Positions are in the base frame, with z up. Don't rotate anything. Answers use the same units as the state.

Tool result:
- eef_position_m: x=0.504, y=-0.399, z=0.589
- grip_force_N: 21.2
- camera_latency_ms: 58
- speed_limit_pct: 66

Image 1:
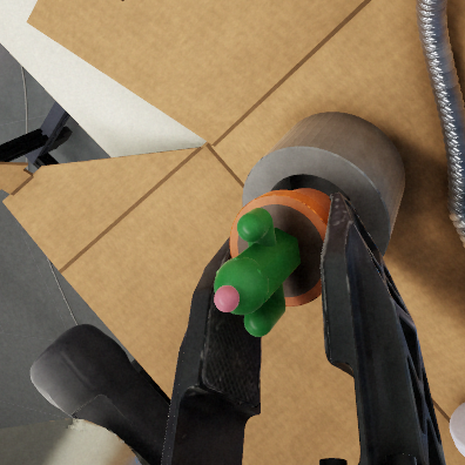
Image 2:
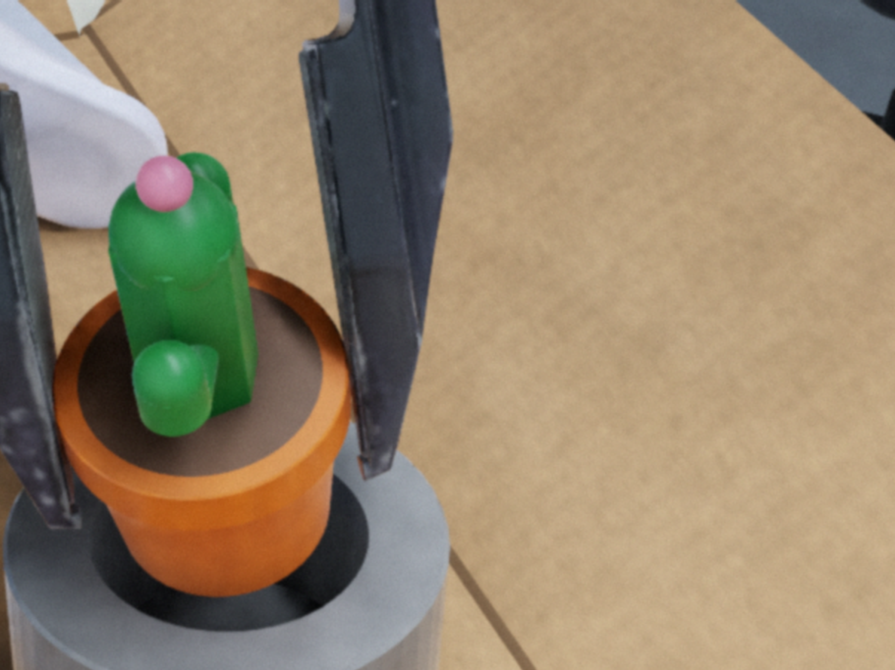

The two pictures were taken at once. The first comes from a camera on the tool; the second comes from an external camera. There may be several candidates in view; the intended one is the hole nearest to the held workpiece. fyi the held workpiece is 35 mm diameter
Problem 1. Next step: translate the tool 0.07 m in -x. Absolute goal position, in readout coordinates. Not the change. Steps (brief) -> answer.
Now at x=0.504, y=-0.399, z=0.589
Move by x=-0.070, y=0.000, z=0.000
x: 0.504 - 0.070 = 0.434
y: -0.399 + 0.000 = -0.399
z: 0.589 + 0.000 = 0.589
So: x=0.434, y=-0.399, z=0.589
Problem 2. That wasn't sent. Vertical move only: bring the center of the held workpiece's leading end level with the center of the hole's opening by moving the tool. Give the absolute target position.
x=0.504, y=-0.399, z=0.585
